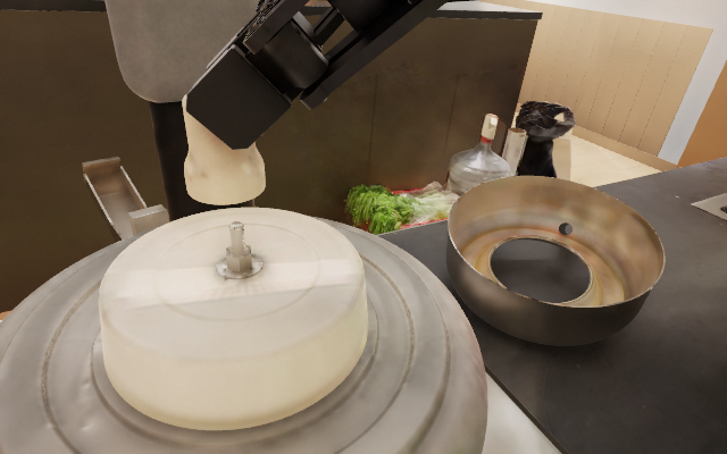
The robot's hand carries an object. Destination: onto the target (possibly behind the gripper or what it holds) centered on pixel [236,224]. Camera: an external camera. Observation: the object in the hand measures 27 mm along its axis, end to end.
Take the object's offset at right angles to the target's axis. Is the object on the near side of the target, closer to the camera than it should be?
Yes

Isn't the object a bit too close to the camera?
Yes

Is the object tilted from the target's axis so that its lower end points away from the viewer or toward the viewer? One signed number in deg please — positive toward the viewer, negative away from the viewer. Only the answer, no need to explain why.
1

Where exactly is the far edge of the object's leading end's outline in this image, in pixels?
[226, 172]

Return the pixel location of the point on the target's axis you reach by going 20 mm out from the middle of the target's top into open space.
[231, 165]

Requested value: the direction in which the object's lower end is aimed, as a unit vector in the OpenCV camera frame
[-0.06, 0.86, 0.51]

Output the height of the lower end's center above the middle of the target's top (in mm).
14.2 mm

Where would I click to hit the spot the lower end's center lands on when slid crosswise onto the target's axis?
[232, 183]

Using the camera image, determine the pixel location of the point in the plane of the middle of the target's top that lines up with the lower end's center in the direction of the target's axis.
[231, 229]

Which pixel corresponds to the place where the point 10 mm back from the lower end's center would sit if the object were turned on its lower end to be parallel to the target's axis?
[224, 156]
